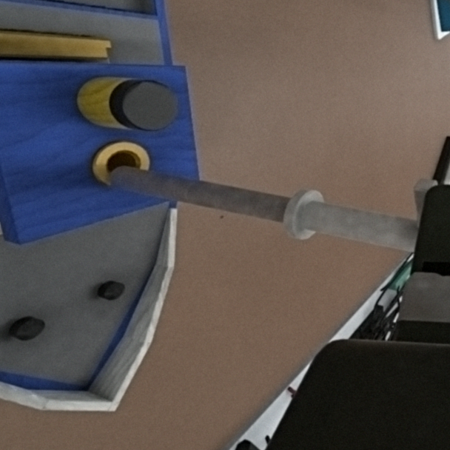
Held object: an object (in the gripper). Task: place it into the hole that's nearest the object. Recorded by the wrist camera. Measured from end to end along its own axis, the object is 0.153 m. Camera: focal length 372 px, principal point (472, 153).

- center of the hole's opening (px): (124, 164)
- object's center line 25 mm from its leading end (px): (176, 188)
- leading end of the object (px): (118, 176)
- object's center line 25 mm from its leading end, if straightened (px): (170, 185)
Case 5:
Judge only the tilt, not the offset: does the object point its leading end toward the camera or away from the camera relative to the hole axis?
toward
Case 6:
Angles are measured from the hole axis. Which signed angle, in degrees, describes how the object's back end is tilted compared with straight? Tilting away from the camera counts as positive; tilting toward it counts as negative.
+5°
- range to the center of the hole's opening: 18.1 cm
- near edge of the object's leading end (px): (106, 174)
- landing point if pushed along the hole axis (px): (114, 175)
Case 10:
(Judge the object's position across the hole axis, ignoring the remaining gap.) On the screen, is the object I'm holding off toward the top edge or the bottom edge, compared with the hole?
bottom
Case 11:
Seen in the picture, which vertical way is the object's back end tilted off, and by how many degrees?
Down, 2°
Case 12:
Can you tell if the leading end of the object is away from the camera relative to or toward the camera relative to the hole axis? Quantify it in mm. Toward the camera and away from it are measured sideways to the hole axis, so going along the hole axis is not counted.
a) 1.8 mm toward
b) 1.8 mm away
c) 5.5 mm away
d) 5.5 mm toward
a
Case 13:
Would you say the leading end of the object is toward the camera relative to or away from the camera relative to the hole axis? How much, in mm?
toward, 1.8 mm
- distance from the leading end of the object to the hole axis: 4.7 mm
